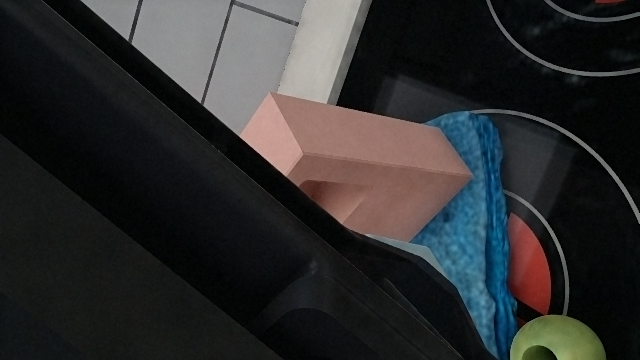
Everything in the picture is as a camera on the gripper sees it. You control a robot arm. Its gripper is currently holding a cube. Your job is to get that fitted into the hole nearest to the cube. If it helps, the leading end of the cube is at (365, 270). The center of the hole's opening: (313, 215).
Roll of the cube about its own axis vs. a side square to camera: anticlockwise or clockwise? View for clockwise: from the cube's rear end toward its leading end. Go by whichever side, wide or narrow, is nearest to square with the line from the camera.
anticlockwise
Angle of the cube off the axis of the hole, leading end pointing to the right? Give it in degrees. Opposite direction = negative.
1
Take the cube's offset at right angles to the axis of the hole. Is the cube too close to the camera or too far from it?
Too close
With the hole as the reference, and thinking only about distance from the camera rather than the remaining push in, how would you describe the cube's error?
Closer to the camera than the target
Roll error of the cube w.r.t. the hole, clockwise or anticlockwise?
clockwise
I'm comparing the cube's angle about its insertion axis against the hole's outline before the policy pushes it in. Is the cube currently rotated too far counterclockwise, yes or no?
No.
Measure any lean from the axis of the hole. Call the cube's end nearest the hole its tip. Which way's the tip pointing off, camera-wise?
Away from the camera.
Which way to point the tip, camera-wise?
Toward the camera.
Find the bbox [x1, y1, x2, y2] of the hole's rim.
[251, 178, 375, 246]
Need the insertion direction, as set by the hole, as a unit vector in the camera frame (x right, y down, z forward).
[-0.41, -0.74, 0.53]
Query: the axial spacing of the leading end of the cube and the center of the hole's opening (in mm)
24.7
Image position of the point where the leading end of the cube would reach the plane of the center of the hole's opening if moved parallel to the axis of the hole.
(321, 191)
